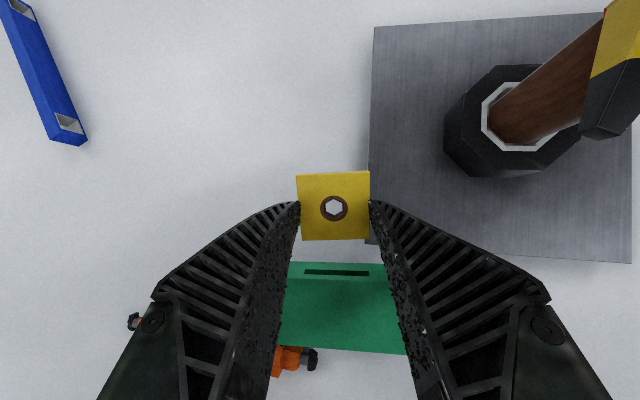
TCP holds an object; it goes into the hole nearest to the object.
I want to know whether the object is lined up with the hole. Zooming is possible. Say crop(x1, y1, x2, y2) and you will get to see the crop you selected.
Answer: crop(280, 140, 460, 320)
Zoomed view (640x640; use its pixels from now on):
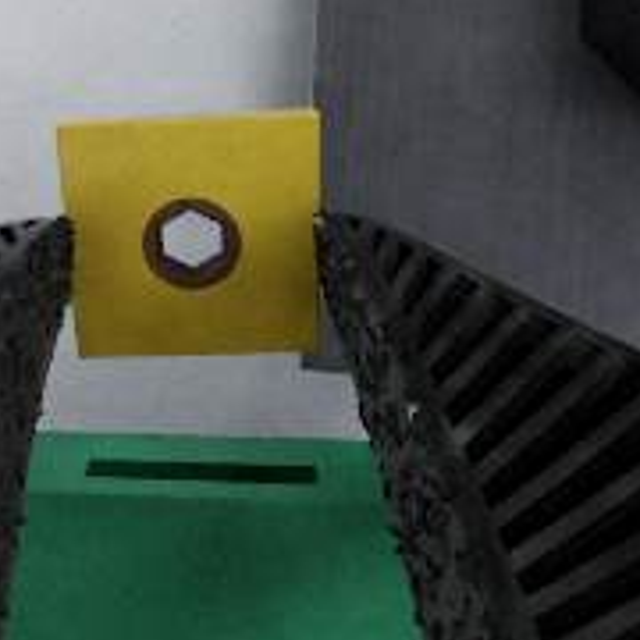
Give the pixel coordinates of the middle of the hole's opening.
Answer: [200, 471]
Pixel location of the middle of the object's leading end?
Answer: [197, 349]
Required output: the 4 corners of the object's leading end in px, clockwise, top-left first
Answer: [81, 346], [315, 339], [319, 353], [77, 360]
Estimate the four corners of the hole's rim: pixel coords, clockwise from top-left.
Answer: [90, 458], [317, 466], [319, 485], [83, 477]
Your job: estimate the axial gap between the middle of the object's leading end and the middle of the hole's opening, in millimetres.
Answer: 16.6 mm
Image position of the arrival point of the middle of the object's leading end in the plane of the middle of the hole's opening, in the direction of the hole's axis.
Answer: [202, 472]
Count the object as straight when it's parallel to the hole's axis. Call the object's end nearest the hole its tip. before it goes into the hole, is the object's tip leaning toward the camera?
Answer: no
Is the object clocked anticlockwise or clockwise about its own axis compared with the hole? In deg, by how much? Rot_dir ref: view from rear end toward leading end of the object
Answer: Anticlockwise, 5°
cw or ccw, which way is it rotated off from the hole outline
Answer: ccw
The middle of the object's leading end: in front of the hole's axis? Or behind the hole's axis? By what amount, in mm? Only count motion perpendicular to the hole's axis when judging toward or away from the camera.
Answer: In front, 0.2 mm
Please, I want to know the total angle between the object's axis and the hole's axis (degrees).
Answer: 3°
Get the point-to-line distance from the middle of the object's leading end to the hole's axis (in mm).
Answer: 0.3 mm
